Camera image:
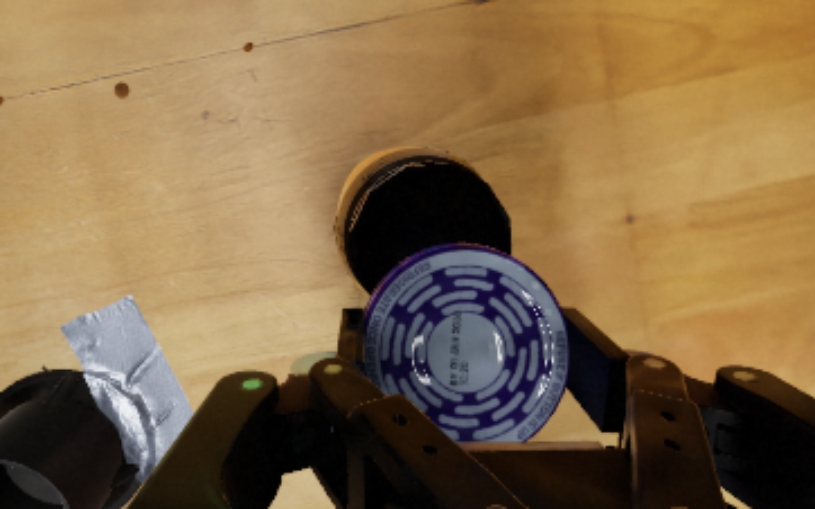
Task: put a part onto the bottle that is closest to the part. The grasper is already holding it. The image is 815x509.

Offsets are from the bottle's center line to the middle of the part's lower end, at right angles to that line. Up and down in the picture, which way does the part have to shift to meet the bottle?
Up
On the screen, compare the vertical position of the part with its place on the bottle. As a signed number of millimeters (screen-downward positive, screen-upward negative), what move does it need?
-28.4 mm
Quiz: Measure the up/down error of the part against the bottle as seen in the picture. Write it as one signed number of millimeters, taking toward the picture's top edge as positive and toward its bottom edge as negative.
-28.4 mm
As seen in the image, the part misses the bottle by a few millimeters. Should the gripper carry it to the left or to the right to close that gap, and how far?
To the left, 5.5 mm
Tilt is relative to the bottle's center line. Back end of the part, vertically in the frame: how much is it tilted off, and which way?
10°, up
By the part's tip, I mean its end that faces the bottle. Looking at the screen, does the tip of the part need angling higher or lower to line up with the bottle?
Higher
